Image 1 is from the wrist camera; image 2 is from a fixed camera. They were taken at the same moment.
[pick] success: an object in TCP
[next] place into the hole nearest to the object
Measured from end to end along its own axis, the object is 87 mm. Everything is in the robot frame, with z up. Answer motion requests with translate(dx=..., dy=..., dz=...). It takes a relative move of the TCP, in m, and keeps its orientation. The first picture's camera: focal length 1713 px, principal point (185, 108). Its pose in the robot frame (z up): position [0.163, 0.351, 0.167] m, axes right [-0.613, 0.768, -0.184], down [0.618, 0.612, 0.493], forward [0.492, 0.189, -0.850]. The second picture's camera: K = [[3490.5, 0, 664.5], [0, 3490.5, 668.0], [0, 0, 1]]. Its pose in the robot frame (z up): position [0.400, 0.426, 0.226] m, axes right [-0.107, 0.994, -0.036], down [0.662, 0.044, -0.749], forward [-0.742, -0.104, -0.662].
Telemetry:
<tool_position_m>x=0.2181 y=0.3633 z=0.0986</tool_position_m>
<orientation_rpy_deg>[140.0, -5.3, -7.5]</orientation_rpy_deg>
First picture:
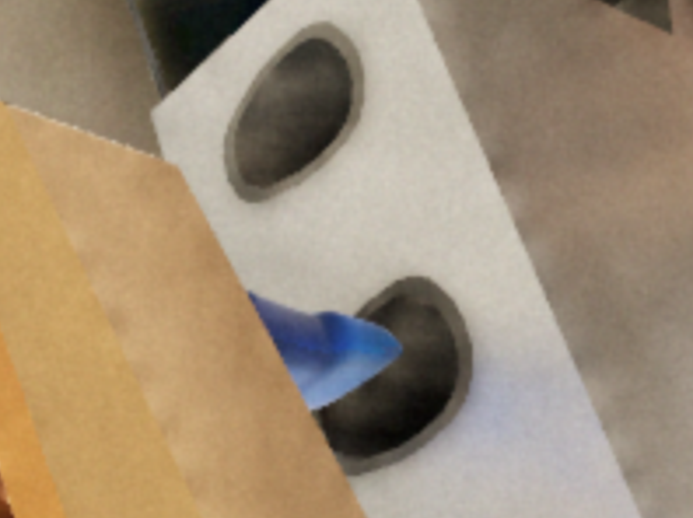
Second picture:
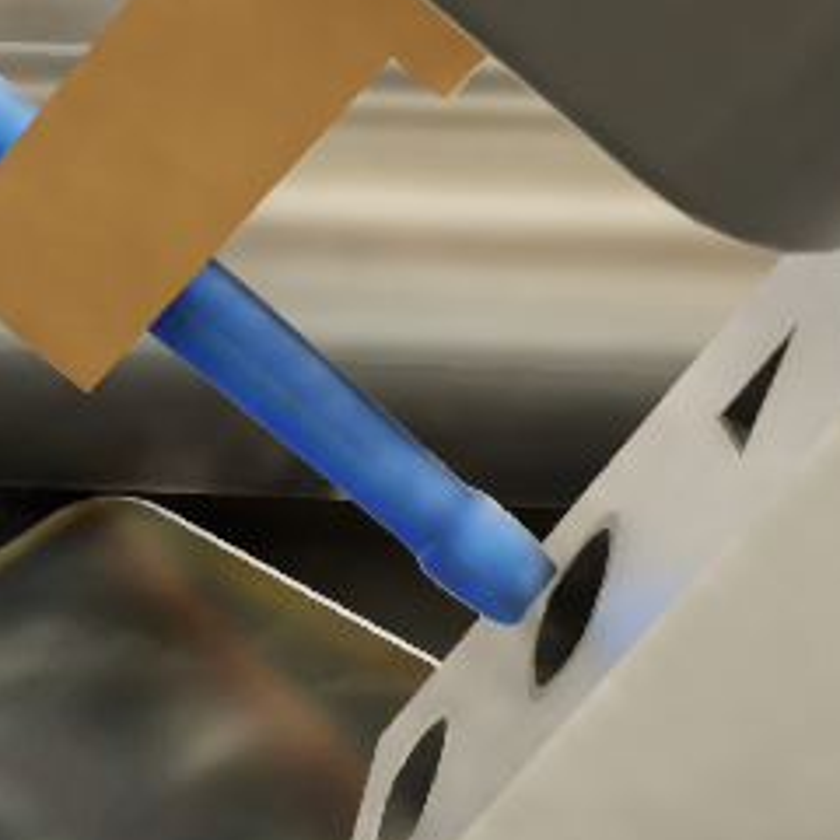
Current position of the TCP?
x=0.2181 y=0.3633 z=0.0986
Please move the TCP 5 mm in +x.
translate(dx=0.0050, dy=0.0000, dz=0.0000)
